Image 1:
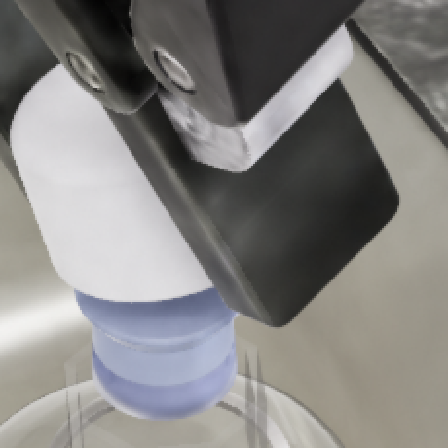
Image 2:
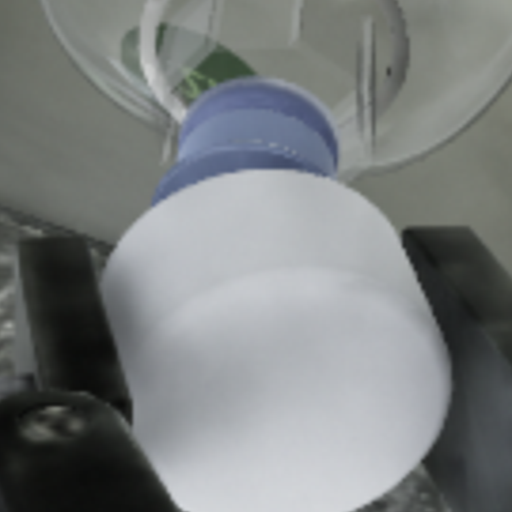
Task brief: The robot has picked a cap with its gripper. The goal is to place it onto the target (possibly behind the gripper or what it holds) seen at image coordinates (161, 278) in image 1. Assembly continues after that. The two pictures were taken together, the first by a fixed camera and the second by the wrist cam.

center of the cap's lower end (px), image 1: (181, 217)
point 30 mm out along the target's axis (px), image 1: (154, 78)
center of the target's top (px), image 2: (248, 226)
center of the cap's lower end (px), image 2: (251, 299)
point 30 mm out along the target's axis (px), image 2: (220, 439)
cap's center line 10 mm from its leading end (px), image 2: (271, 360)
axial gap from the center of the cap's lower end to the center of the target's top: 6.3 mm
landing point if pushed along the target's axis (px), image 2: (256, 259)
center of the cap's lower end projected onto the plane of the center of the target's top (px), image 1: (182, 257)
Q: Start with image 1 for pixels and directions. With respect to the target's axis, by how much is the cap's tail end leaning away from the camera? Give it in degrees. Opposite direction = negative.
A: 7.6
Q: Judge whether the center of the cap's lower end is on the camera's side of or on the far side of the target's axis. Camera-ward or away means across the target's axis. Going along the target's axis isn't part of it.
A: far side
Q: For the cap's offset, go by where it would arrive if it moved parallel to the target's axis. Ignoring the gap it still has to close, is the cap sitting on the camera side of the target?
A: No
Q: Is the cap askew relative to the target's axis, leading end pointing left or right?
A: right
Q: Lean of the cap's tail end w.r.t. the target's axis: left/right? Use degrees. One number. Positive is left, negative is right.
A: 14.5
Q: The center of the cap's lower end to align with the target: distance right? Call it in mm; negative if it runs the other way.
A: -2.6
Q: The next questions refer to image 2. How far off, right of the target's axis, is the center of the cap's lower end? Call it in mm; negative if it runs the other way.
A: 1.2
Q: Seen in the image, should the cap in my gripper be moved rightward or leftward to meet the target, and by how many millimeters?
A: Leftward, 1.2 mm
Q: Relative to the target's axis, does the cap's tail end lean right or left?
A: right
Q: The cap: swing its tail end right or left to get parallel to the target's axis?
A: left
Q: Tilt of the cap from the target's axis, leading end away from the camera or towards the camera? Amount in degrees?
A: 6.8° away
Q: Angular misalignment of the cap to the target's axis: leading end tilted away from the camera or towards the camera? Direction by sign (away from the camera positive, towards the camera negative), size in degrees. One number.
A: 6.8
